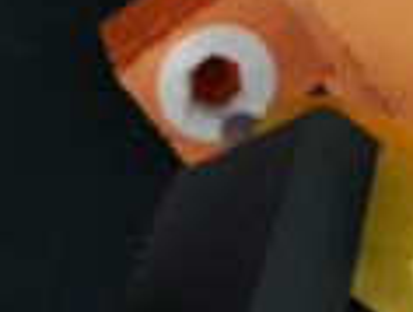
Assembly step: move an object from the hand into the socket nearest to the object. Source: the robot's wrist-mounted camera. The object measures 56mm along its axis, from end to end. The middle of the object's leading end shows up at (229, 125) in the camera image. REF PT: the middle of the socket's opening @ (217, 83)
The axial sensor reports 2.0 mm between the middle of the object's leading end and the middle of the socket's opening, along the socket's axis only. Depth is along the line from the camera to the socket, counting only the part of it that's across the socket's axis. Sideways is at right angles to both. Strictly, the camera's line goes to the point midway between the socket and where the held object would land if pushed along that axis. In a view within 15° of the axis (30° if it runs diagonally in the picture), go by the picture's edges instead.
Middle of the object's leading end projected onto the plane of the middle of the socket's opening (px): (225, 119)
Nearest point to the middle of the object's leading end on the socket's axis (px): (220, 89)

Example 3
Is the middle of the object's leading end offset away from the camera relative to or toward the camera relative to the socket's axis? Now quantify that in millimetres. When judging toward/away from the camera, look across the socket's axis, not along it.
Away, 5 mm

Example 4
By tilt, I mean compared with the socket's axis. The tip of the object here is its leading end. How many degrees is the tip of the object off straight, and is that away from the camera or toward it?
6°, away from the camera

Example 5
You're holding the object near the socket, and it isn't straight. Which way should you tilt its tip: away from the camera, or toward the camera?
toward

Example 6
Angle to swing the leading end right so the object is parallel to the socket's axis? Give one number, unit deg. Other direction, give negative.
12

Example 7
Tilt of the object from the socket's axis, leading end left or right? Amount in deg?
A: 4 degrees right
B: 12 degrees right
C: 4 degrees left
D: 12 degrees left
D
